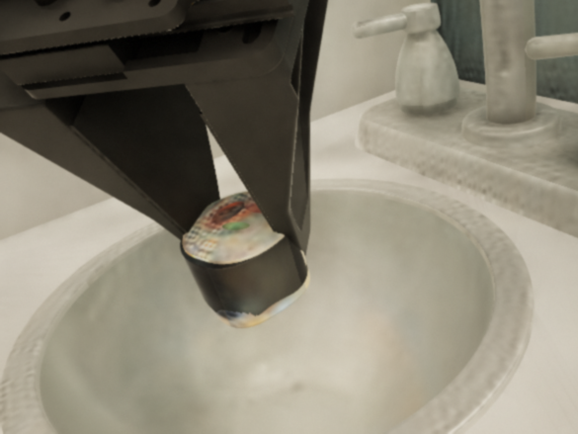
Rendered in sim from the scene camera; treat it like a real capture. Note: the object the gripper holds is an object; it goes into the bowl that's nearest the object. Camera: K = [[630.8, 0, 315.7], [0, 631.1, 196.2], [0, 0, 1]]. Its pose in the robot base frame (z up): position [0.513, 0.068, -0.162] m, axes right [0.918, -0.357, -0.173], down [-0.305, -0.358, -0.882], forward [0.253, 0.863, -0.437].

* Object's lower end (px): (258, 289)
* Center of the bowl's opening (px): (264, 289)
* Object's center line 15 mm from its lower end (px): (244, 252)
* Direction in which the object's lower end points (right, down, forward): [0.22, 0.81, 0.54]
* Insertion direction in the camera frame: [0.17, 0.88, 0.44]
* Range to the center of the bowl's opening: 20.2 cm
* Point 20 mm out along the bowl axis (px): (250, 235)
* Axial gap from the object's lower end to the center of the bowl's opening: 4.8 mm
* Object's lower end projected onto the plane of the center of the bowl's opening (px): (261, 302)

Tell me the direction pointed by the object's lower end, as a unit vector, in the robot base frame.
[0.09, 0.10, -0.99]

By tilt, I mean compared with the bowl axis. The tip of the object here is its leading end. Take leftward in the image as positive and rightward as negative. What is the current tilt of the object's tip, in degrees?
-4°

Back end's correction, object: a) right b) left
a

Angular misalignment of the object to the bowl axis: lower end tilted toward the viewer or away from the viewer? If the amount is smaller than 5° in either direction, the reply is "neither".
Away

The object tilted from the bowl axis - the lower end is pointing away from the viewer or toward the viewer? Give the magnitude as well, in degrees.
6° away

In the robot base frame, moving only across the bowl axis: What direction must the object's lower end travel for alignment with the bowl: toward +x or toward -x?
+x

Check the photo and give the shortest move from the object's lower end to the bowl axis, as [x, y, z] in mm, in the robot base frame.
[2.7, 6.4, 0.0]

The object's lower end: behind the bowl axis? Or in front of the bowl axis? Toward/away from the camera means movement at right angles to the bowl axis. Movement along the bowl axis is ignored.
In front

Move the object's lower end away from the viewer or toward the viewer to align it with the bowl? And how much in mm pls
6.8 mm away
